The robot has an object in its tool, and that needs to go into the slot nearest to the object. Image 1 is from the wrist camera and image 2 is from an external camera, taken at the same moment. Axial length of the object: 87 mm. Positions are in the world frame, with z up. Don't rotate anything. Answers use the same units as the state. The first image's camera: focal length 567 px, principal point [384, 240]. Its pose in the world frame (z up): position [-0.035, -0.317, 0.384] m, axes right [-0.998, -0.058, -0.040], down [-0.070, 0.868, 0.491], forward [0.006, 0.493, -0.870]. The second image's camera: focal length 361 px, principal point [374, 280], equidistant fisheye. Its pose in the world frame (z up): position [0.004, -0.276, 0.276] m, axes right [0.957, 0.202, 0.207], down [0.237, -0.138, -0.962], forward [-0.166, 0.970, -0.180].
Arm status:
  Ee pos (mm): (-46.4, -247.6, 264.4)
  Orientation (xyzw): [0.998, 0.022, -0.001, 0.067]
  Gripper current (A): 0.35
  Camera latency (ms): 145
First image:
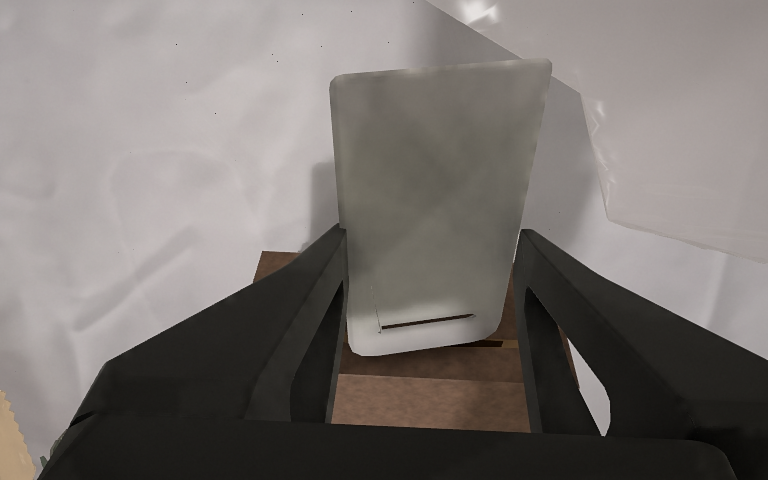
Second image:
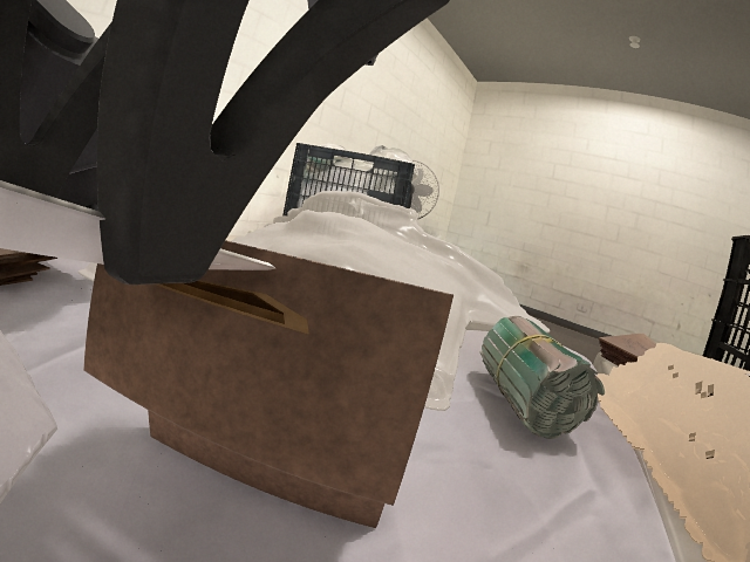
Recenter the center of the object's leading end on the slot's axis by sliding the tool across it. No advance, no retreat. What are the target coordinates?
(-47.0, -248.6, 259.6)
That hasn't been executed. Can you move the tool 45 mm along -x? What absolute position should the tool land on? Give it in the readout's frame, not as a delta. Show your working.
Now at (-46.4, -247.6, 264.4)
Move by (-45.0, 0.0, 0.0)
x: -46.4 - 45.0 = -91.4
y: -247.6 + 0.0 = -247.6
z: 264.4 + 0.0 = 264.4
Answer: (-91.4, -247.6, 264.4)
